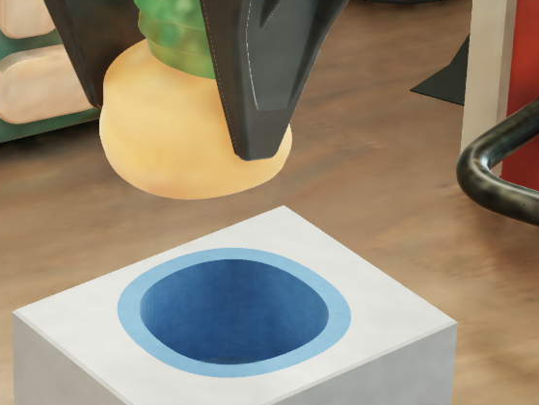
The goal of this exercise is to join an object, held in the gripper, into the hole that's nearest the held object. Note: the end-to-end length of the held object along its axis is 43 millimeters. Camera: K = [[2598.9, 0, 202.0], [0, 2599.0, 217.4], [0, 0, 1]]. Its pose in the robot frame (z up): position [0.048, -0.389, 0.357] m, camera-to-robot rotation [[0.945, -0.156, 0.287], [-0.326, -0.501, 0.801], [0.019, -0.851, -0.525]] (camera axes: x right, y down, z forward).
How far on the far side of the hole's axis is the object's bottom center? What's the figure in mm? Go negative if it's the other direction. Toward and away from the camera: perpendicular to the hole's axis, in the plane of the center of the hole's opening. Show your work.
Bottom at (193, 155), hole at (233, 310)
Gap along the axis ≈ 39.8 mm
Pushed straight in, it lands at (190, 317)
Its miss has a component of 8.5 px towards the camera
Scale that way ≈ 2.62 px/mm
Offset = 8.5 / 2.62 = 3.2 mm
Answer: -3.2
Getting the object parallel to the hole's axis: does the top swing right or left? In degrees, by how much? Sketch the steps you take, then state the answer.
Bottom at (193, 155)
30 mm back along its center line: (199, 24)
If it were straight, that would be at (195, 25)
The difference has a component of 3.6 px right
At about 5.05 px/mm, that's 3.6 / 5.05 = 0.7 mm
Its top leans asin(0.7 / 30) = 1° that way, so its bottom points left
Answer: 1 deg left
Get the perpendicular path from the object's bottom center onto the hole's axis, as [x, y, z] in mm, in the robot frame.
[9.7, -0.1, 0.0]
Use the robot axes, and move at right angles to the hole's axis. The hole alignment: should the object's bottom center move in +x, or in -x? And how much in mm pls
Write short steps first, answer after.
Move right ≈ 9.1 mm, along [0.94, -0.34, 0.00]
Move away from the camera ≈ 3.3 mm, along [0.34, 0.94, 0.00]
x: 9.1 × 0.94 + 3.3 × 0.34 = 9.7 mm
Answer: 9.7 mm +x
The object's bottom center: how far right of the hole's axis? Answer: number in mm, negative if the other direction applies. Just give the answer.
-9.1
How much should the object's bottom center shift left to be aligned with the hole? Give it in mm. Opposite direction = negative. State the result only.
-9.1
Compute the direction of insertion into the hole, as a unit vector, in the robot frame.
[0.00, 0.00, -1.00]
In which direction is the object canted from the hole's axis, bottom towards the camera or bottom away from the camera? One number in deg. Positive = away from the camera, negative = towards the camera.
-1
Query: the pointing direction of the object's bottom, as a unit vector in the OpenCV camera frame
[-0.04, 0.86, 0.51]
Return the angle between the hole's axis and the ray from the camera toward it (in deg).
56
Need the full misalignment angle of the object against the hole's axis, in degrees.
2
